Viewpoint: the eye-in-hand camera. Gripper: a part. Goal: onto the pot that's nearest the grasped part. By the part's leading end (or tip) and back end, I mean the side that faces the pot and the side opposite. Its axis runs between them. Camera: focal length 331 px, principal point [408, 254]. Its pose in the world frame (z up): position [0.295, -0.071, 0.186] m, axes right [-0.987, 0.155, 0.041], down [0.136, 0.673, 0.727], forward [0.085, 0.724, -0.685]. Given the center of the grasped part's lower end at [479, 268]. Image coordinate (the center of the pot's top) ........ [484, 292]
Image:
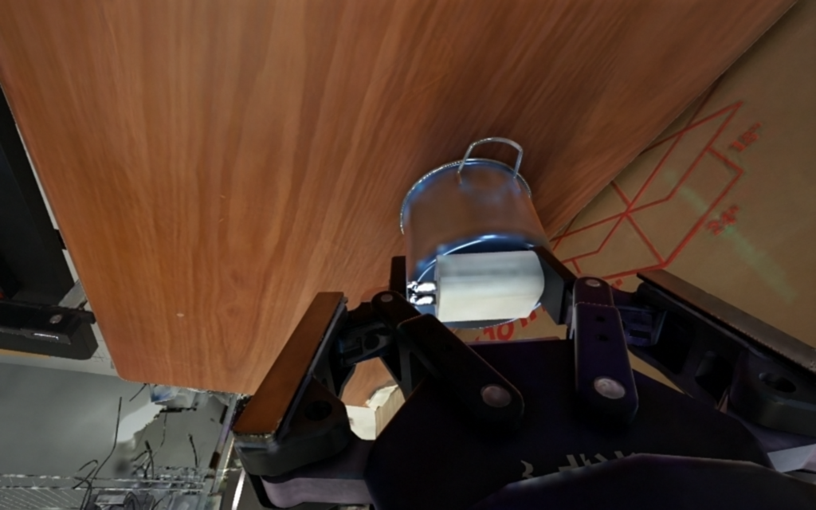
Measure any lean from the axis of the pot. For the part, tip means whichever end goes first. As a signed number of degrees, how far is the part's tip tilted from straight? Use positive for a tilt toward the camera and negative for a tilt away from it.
+6°
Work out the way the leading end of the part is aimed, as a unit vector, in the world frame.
[-0.01, -0.11, -0.99]
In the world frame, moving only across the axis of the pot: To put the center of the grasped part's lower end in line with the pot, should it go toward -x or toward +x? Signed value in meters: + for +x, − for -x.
-0.003
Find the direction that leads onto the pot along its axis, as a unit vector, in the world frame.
[0.00, 0.00, -1.00]
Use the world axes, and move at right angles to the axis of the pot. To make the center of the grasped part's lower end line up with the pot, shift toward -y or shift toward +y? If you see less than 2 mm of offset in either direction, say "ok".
+y
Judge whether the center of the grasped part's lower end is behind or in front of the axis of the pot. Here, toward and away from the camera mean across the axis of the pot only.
in front
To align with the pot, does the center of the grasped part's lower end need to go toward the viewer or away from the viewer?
away
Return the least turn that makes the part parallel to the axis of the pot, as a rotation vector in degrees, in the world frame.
[6, -1, 0]
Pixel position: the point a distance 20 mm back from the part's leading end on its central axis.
[486, 302]
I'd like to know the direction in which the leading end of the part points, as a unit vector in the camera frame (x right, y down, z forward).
[-0.04, -0.80, 0.60]
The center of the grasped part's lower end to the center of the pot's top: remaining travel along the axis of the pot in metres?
0.003 m
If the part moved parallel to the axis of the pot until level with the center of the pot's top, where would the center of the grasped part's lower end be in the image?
[478, 264]
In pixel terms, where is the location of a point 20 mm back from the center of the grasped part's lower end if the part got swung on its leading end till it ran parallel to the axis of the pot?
[487, 299]
